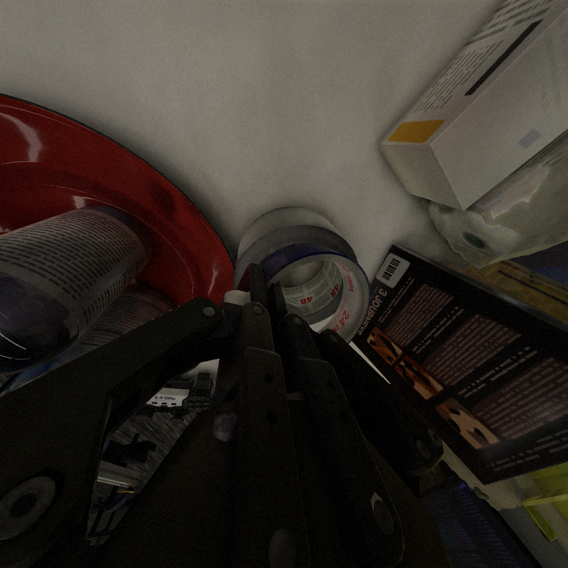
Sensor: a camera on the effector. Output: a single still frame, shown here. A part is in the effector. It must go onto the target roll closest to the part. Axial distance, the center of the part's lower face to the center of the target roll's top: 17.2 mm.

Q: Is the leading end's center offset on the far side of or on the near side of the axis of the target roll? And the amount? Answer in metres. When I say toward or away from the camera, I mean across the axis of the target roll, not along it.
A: 0.0001 m to the far side

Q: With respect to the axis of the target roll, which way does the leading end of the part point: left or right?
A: left

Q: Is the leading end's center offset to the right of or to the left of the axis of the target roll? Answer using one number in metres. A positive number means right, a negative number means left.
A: -0.0010

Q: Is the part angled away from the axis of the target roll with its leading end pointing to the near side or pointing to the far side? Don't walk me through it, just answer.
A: far side

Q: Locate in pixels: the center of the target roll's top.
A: (297, 286)

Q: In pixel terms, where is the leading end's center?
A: (299, 300)

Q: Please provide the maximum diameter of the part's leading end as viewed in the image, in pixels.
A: 116

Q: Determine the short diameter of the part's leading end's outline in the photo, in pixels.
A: 93

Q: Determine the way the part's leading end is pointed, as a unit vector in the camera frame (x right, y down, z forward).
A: [-0.33, -0.38, 0.86]

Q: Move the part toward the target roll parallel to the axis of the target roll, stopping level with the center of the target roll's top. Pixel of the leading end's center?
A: (296, 286)
